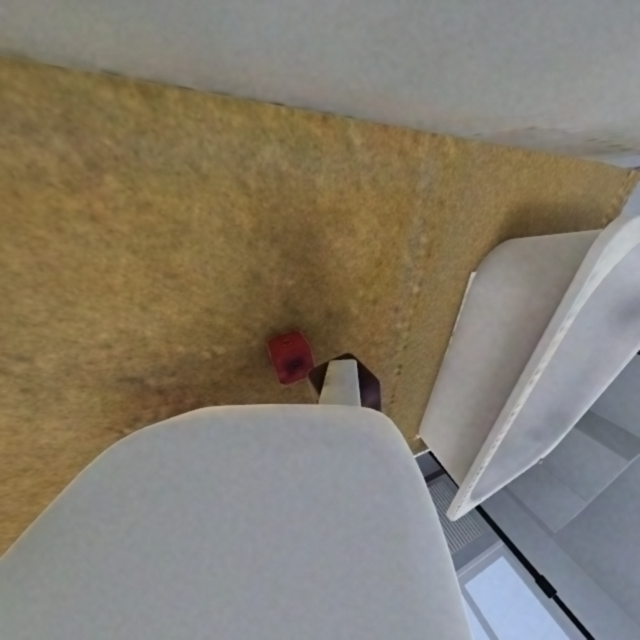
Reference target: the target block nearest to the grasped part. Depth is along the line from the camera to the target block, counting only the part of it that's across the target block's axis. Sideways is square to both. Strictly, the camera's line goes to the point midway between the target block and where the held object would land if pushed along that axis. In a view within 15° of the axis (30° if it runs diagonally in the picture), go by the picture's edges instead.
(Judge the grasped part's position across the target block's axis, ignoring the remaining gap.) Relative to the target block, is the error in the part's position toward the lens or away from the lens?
Toward the lens
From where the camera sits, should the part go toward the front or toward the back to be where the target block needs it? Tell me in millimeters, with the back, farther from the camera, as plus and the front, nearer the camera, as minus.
+2.0 mm
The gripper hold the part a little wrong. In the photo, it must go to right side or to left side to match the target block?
Left side
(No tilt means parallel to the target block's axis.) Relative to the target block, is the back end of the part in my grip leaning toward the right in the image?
Yes
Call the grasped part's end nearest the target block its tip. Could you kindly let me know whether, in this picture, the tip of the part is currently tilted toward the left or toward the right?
The tip is tilted toward the left.
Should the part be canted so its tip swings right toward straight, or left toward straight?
Right
